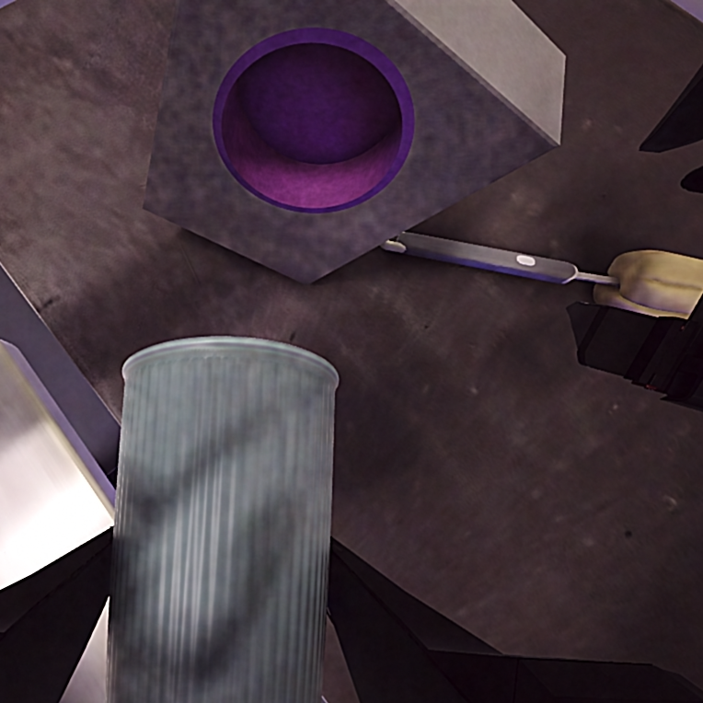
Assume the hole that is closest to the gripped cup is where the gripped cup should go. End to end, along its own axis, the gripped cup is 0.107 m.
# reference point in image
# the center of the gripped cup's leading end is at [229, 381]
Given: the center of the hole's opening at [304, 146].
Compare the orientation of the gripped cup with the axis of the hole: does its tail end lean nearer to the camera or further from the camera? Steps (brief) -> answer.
If it were straight, the gripped cup would be seen about 83° from end-on
It's seen about 71° from end-on
Its tail end leans 83 - 71 = 12° nearer to the camera, so its leading end points further from the camera
Answer: nearer

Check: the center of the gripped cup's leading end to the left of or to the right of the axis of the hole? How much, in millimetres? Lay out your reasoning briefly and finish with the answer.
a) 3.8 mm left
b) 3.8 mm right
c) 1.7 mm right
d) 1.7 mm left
Leading end at [229, 381], hole at [304, 146]
Gap along the axis ≈ 118.8 mm
Pushed straight in, it lands at [297, 144]
Its miss has a component of 8.0 px to the left
Scale that way ≈ 2.08 px/mm
Offset = 8.0 / 2.08 = 3.8 mm
Answer: a

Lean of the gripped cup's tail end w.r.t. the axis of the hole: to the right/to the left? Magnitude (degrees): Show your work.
Leading end at [229, 381]
50 mm back along its center line: [222, 521]
If it were straight, that would be at [192, 511]
The difference has a component of 30.1 px to the right
At about 2.83 px/mm, that's 30.1 / 2.83 = 10.6 mm
Its tail end leans asin(10.6 / 50) = 12° that way, so its leading end points to the left
Answer: 12 deg right
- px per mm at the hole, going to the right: 2.1
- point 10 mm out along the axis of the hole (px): [300, 163]
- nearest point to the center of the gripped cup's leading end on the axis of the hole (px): [239, 383]
